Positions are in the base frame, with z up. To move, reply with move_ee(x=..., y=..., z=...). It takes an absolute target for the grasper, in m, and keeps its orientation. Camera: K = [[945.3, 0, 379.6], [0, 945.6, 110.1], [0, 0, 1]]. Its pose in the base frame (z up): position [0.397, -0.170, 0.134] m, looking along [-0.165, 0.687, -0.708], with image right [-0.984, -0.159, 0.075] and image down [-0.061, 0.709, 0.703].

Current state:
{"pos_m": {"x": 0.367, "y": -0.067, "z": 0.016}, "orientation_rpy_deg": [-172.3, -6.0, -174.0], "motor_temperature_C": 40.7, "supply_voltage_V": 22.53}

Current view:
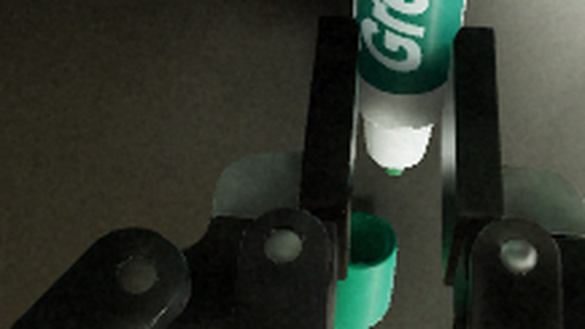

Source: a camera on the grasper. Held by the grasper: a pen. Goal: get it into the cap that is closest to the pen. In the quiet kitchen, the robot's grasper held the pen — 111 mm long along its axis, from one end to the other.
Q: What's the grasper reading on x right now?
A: 0.367 m

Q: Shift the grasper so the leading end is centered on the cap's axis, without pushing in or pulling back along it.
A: move_ee(x=0.372, y=-0.067, z=0.012)
